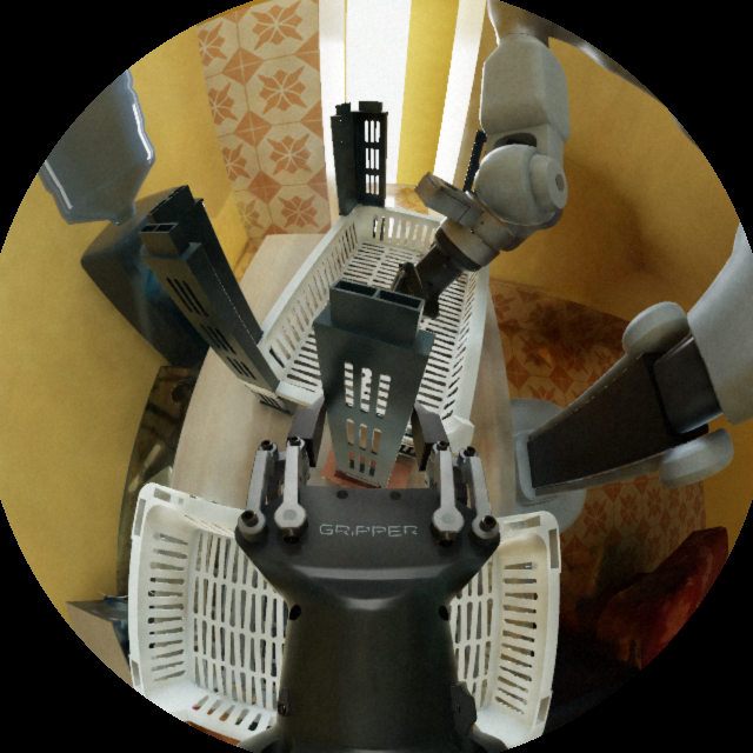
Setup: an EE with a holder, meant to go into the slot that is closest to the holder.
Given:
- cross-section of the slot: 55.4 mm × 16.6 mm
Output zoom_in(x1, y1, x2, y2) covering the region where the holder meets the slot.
zoom_in(270, 350, 440, 520)
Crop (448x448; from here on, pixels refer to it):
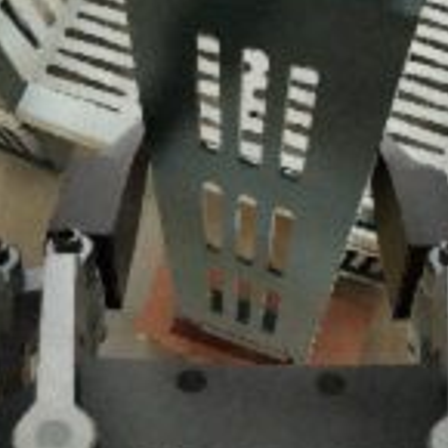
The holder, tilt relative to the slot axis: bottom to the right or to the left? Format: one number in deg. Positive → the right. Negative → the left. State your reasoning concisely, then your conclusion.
Bottom at (246, 336)
50 mm back along its center line: (249, 294)
If it were straight, that would be at (245, 323)
The difference has a component of 4.2 px to the right
At about 2.83 px/mm, that's 4.2 / 2.83 = 1.5 mm
Its upper end leans asin(1.5 / 50) = 2° that way, so its bottom points to the left
So: -2
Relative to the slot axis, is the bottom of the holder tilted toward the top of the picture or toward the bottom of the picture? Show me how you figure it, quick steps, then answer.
Bottom at (246, 336)
50 mm back along its center line: (249, 294)
If it were straight, that would be at (245, 323)
The difference has a component of 28.6 px toward the top of the picture
At about 2.75 px/mm, that's 28.6 / 2.75 = 10.4 mm
Its upper end leans asin(10.4 / 50) = 12° that way, so its bottom points toward the bottom of the picture
So: Down
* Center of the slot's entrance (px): (236, 336)
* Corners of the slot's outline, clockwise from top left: (182, 297), (304, 339), (291, 375), (169, 332)
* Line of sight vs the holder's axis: 18°
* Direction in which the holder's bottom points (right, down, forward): [-0.06, 0.63, 0.78]
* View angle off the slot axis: 6°
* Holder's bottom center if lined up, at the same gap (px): (235, 335)
